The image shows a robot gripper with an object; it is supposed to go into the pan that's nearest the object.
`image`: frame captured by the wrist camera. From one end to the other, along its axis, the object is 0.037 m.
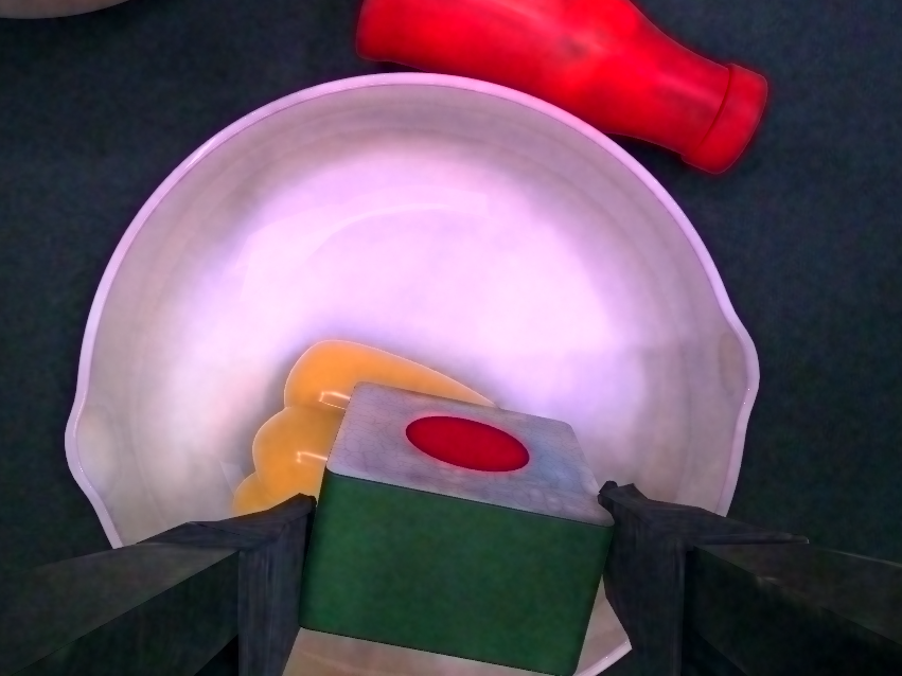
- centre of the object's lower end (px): (451, 458)
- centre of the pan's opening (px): (411, 406)
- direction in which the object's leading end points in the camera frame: [-0.02, -0.16, 0.99]
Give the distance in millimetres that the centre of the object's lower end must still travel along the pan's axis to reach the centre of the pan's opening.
Hard to tell from nearly end-on: roughly 0 to 15 mm. A look from the side would help.
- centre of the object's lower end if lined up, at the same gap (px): (410, 411)
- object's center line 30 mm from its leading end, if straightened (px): (449, 526)
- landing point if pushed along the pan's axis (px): (451, 451)
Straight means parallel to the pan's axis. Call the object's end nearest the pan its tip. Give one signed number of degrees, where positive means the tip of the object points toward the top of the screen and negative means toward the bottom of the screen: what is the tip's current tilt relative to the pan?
6
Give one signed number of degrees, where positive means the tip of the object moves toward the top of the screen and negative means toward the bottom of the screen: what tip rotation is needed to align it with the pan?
-6
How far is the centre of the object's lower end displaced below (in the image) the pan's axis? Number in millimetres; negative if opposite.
8.1
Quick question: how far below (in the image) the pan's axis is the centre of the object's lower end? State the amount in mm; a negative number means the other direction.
8.1
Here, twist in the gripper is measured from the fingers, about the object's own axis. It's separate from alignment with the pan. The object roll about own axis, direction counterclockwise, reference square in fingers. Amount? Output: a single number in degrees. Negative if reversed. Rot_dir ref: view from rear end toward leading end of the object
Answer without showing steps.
-12
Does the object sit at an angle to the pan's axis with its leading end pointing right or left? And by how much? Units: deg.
left, 1°
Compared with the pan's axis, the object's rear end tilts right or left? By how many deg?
right, 1°
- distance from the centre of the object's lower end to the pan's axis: 10.7 mm
